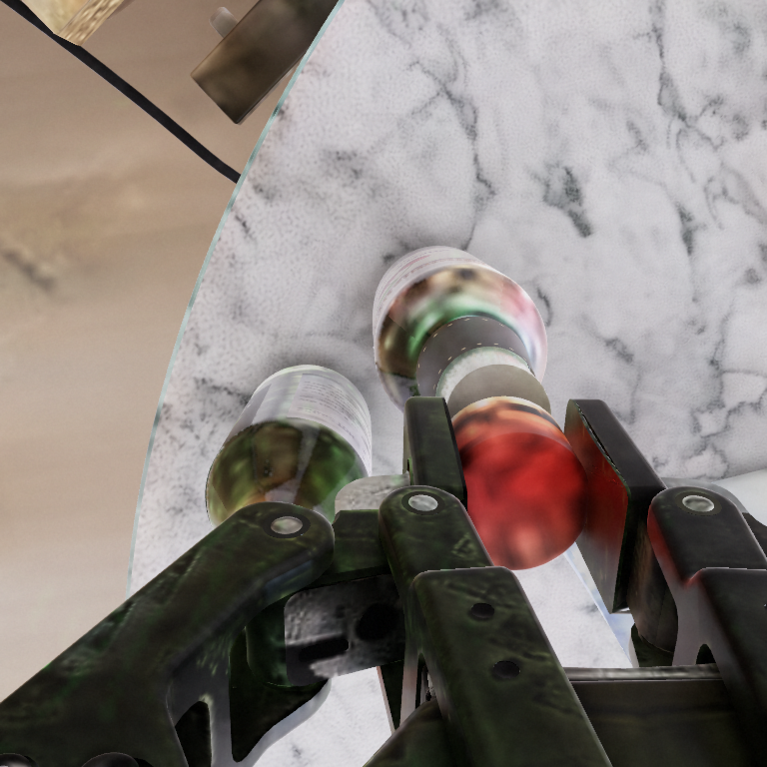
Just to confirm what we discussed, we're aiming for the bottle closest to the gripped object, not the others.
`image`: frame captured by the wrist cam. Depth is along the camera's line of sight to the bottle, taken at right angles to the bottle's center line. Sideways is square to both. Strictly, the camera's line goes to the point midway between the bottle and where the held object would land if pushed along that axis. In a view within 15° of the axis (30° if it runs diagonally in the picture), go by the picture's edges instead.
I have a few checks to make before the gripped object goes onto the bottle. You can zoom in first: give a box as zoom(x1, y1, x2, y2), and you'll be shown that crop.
zoom(390, 340, 620, 570)
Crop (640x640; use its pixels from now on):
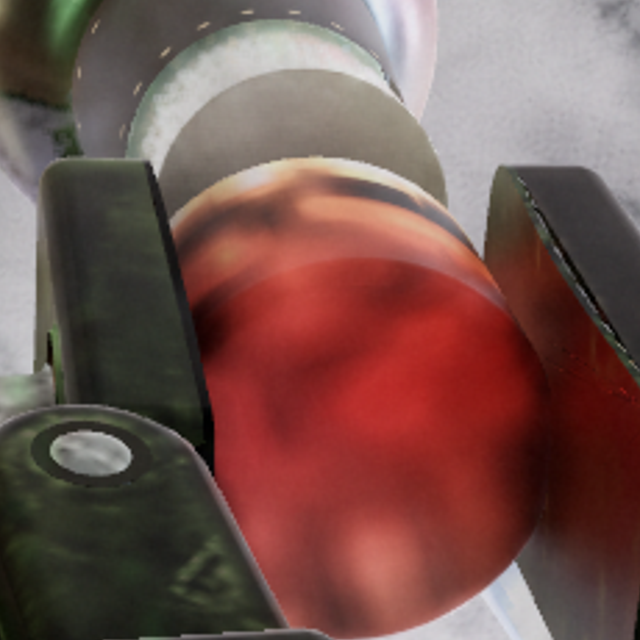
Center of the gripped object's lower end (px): [306, 334]
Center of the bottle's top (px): [300, 213]
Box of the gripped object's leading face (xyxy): [120, 156, 491, 505]
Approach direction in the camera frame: [-0.01, -0.20, 0.98]
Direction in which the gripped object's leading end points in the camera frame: [-0.04, -0.27, 0.96]
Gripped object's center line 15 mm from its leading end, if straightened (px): [340, 403]
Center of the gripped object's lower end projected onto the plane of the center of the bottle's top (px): [281, 282]
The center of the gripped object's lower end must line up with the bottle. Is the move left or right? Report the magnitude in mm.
Right, 3.5 mm
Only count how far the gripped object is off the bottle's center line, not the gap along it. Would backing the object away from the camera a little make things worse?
Yes
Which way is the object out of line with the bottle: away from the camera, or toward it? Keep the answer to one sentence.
It is out of line away from the camera.
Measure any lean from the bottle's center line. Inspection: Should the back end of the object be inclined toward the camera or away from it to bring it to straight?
The back end should be inclined 4° toward the camera.
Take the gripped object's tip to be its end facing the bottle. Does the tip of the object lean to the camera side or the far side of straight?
It leans to the camera side, by 4°.
